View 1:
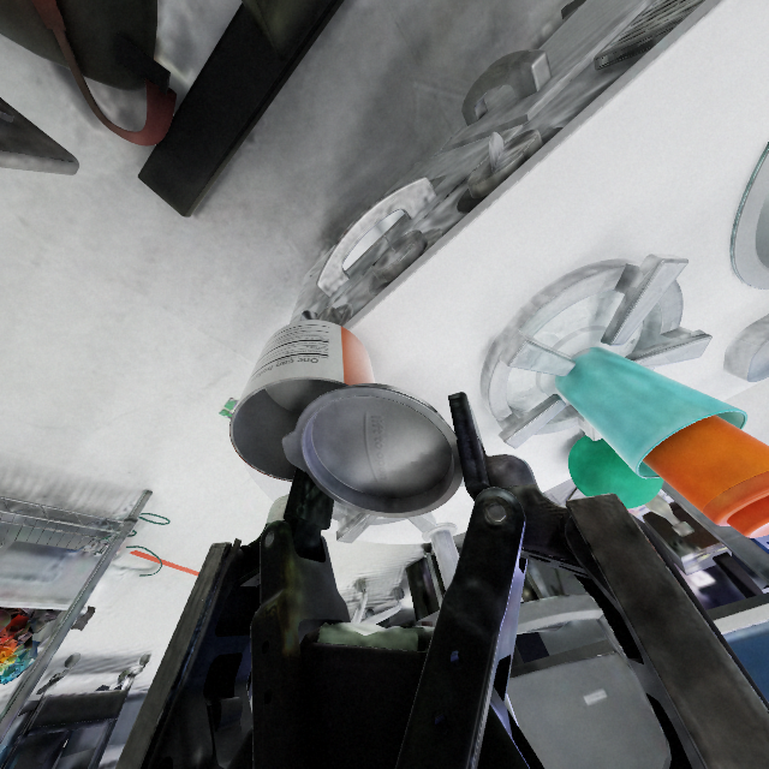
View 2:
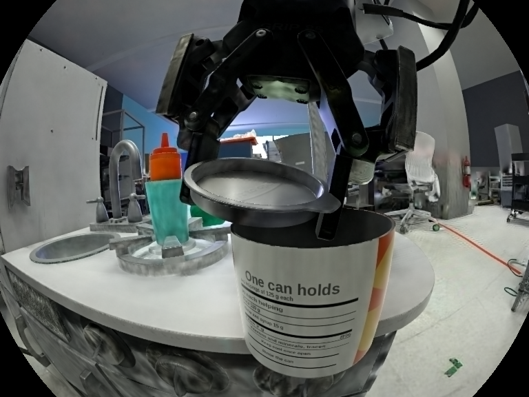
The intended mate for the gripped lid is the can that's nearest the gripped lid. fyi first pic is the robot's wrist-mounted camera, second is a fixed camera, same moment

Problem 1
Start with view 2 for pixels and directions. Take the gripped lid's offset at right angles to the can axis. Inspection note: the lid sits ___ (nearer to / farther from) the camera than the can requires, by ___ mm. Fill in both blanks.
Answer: Farther from, 15.0 mm

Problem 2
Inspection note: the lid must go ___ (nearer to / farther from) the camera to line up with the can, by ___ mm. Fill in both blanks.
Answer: Nearer to, 15.0 mm

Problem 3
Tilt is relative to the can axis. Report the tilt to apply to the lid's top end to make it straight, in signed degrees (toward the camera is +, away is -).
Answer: -18°

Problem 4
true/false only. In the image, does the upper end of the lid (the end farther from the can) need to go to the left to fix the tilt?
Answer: true

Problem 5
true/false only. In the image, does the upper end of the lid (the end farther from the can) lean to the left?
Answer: false

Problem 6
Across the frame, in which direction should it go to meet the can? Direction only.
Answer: right
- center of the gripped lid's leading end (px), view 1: (379, 447)
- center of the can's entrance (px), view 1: (312, 437)
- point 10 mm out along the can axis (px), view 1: (310, 455)
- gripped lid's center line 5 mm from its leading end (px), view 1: (376, 456)
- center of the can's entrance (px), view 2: (312, 220)
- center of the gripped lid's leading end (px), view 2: (256, 191)
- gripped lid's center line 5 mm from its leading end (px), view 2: (257, 181)
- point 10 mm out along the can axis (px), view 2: (312, 195)
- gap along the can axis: 11.8 mm
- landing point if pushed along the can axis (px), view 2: (258, 216)
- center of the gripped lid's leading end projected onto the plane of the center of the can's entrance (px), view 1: (375, 427)
